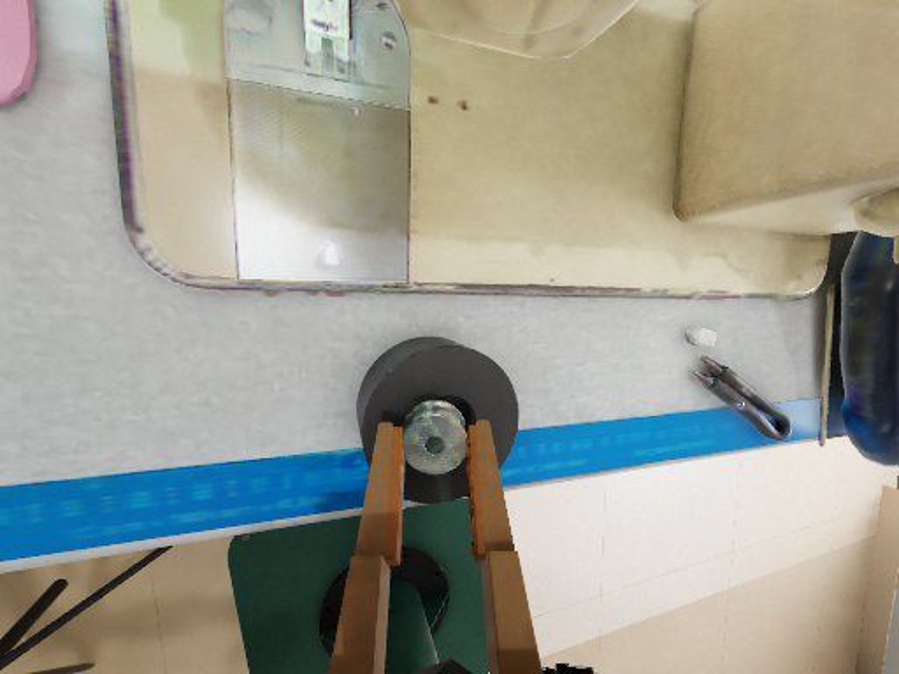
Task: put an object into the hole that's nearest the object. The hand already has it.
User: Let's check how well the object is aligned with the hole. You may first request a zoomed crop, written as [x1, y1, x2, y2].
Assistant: [310, 340, 500, 530]
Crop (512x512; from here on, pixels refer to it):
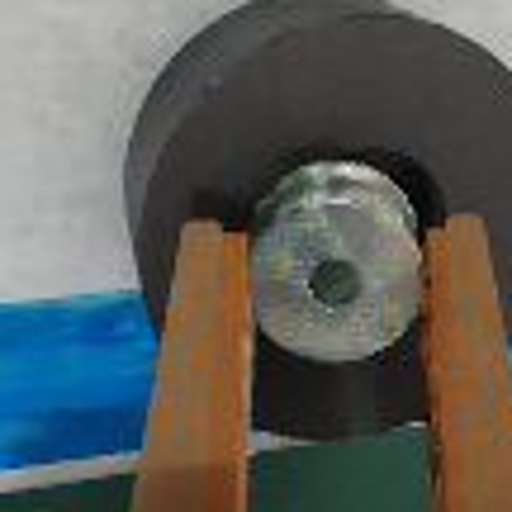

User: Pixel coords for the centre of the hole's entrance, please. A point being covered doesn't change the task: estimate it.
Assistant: (365, 233)

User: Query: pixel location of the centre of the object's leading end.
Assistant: (334, 237)

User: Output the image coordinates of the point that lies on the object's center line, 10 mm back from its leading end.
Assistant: (334, 279)

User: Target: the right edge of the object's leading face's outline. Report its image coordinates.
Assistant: (417, 238)

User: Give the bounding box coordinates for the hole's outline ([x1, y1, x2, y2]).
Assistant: [280, 148, 446, 317]

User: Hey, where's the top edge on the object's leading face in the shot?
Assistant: (334, 160)

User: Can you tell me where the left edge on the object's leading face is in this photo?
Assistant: (251, 235)

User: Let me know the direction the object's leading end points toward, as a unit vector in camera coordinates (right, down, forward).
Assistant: [-0.04, -0.25, 0.97]

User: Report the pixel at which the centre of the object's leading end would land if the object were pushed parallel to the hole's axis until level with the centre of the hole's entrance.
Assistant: (301, 192)

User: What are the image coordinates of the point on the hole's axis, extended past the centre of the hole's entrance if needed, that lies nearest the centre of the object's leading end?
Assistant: (406, 282)

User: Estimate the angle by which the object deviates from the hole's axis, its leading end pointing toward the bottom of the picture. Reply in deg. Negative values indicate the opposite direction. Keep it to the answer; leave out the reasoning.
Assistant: -7

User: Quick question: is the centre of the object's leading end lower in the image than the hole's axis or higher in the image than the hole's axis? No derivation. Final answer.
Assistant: higher

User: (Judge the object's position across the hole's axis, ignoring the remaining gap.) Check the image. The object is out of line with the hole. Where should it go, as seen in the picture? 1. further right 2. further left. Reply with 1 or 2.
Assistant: 1

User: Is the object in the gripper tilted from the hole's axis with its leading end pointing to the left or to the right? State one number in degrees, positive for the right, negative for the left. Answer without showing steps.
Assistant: +16

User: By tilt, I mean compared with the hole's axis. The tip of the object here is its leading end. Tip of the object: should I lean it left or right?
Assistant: Left.
